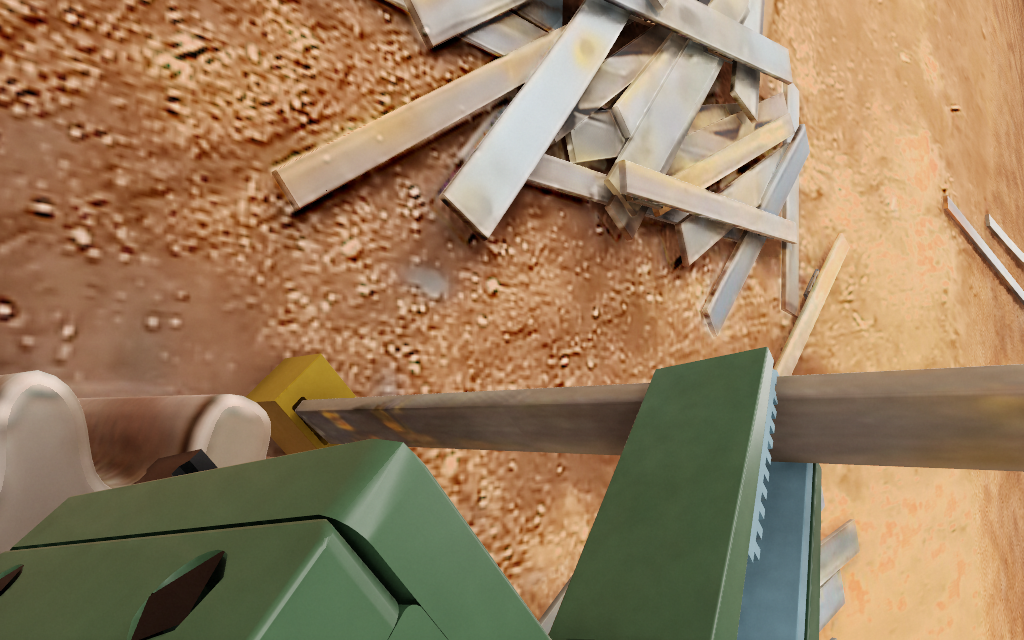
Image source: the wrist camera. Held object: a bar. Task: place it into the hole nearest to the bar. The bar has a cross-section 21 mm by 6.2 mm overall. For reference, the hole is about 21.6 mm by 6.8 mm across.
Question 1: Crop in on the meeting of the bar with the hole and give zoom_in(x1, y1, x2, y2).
zoom_in(280, 330, 460, 510)
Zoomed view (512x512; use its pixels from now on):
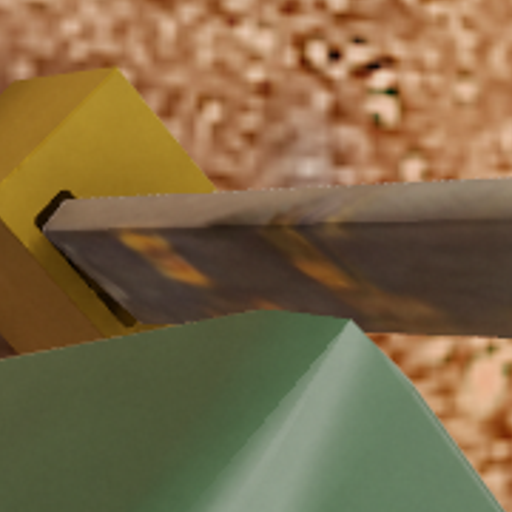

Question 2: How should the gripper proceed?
Turn the bar 6° clockwise, as seen from its tail end. Move the bar 0.6 mm nearer to the camera. Then slide it straight in.
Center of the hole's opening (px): (97, 259)
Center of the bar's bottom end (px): (107, 262)
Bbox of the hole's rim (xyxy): [31, 185, 159, 331]
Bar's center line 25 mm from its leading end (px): (204, 261)
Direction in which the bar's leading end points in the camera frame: [-0.70, 0.11, 0.70]
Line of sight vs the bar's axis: 29°
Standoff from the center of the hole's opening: 1.8 mm
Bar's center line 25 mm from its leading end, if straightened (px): (208, 261)
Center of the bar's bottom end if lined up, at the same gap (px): (103, 259)
